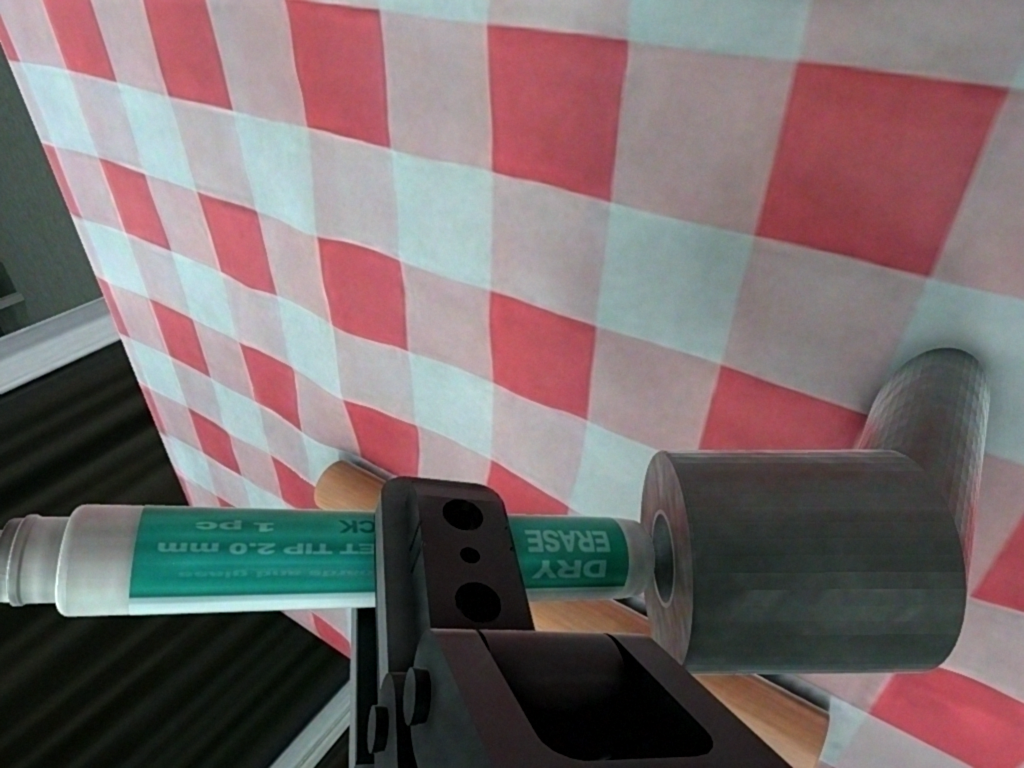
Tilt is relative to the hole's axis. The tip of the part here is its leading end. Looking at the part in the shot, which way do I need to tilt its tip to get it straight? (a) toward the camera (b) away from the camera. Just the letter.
a

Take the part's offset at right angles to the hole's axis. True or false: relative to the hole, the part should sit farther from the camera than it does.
False

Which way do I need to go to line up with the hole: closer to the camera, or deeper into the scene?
Closer to the camera.

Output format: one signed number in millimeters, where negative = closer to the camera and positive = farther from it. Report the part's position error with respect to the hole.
4.6
